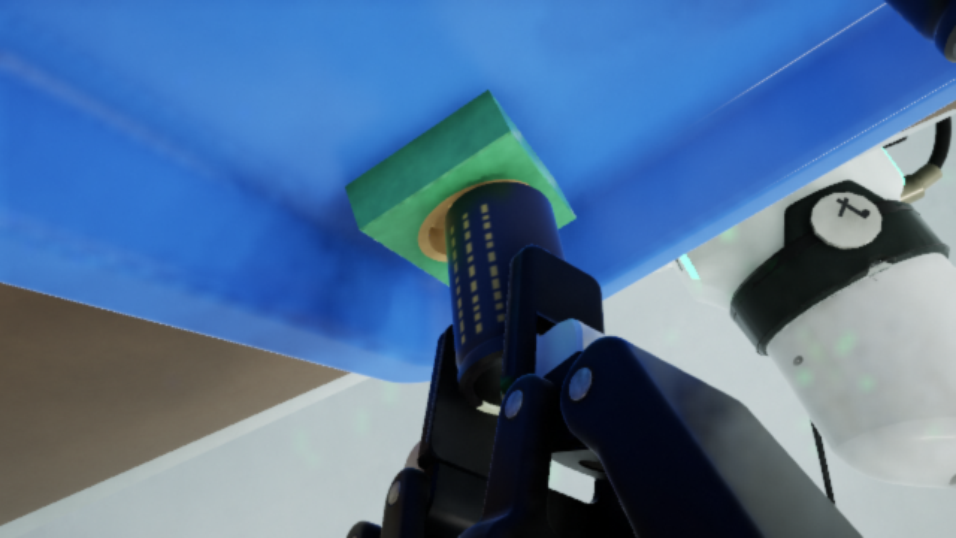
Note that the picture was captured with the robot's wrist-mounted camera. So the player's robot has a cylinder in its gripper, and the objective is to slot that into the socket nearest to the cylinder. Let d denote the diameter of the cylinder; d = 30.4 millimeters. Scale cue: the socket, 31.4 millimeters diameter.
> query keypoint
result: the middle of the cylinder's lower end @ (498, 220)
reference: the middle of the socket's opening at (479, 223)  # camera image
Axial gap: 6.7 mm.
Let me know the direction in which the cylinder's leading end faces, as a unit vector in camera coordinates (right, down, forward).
[-0.10, -0.76, 0.64]
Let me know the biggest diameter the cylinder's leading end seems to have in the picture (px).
110
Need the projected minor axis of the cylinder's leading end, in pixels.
76
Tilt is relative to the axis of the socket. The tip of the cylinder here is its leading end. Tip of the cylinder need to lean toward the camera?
Yes
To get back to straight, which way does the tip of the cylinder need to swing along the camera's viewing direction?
Toward the camera
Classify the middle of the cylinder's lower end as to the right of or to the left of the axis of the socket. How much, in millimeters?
5.3 mm right
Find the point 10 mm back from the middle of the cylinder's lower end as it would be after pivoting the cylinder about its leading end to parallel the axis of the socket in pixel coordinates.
(512, 249)
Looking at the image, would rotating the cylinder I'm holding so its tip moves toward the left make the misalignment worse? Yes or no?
No
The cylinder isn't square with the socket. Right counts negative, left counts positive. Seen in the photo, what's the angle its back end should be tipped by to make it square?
-11°
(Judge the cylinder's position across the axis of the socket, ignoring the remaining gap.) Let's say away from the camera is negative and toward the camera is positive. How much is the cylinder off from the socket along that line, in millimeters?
+7.9 mm
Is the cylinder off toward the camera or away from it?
toward
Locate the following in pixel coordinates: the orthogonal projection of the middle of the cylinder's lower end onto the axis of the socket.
(487, 241)
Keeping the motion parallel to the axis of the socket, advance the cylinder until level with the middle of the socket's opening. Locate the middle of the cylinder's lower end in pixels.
(489, 202)
